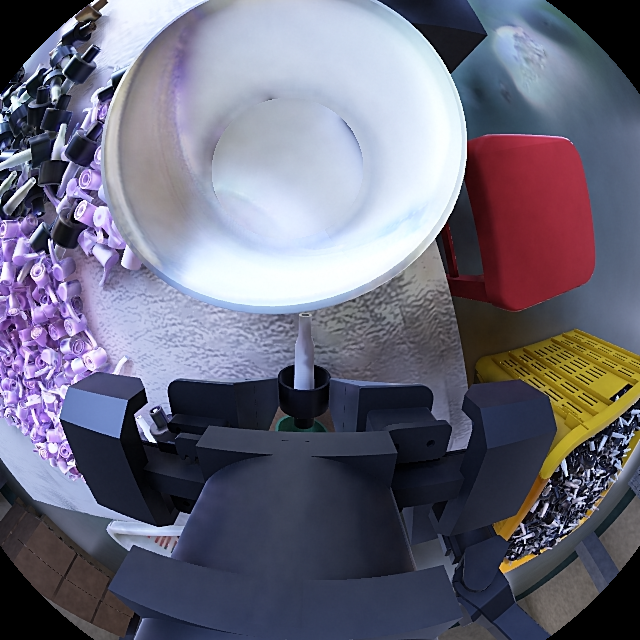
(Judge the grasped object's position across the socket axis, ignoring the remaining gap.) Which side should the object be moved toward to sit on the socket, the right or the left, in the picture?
right
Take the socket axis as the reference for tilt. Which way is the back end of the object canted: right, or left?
It's canted left.
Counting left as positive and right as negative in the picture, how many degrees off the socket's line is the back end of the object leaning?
12°
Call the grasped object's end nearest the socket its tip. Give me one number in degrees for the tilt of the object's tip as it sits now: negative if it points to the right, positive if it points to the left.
-12°
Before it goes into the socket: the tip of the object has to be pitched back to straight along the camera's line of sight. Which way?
Toward the lens
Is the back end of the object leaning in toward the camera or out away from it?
toward
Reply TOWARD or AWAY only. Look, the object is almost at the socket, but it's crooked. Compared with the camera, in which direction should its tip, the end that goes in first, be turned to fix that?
TOWARD
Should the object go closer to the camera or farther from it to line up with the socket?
Closer
